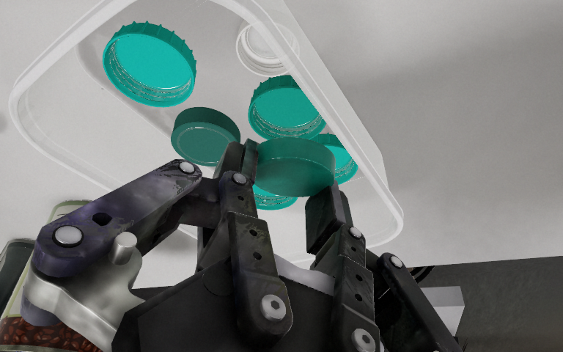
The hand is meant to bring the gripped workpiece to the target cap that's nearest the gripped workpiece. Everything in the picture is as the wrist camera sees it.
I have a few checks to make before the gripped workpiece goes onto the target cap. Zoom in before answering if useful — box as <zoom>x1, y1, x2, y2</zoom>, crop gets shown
<zoom>190, 40, 380, 230</zoom>
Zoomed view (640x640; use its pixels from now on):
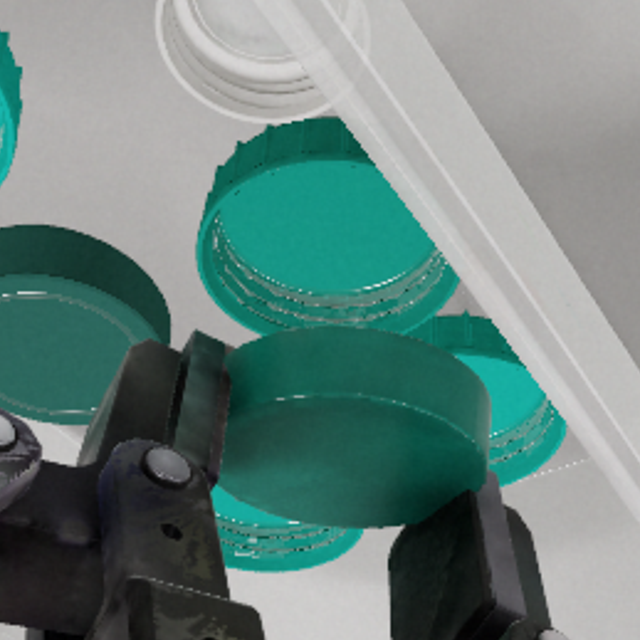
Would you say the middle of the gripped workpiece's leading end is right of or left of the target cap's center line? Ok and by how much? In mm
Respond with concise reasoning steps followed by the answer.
Leading end at [347, 406], target cap at [330, 264]
Gap along the axis ≈ 23.4 mm
Pushed straight on, it lands at [349, 287]
Its miss has a component of 20.6 px right
Scale that way ≈ 6.5 px/mm
Offset = 20.6 / 6.5 = 3.2 mm
Final answer: 3.2 mm right
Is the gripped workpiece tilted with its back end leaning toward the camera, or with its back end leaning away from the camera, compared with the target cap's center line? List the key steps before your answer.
If it were straight, the gripped workpiece would be seen about 52° from end-on
It's seen about 60° from end-on
Its back end leans 60 - 52 = 8° away from the camera, so its leading end points toward the camera
Final answer: Away
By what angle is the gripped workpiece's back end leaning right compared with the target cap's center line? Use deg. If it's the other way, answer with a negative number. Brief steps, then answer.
Leading end at [347, 406]
10 mm back along its center line: [342, 467]
If it were straight, that would be at [345, 462]
The difference has a component of 3.5 px left
At about 7.15 px/mm, that's 3.5 / 7.15 = 0.5 mm
Its back end leans asin(0.5 / 10) = 3° that way, so its leading end points right
Final answer: -3
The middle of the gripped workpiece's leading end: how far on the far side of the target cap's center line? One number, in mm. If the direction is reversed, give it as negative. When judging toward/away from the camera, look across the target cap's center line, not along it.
4.9
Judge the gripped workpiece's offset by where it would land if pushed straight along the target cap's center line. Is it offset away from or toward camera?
Away
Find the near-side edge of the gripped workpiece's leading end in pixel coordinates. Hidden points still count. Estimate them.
[349, 324]
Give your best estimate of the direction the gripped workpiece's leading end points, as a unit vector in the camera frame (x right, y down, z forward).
[0.09, -0.88, 0.46]
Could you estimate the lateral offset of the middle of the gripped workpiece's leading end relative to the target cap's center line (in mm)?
5.8
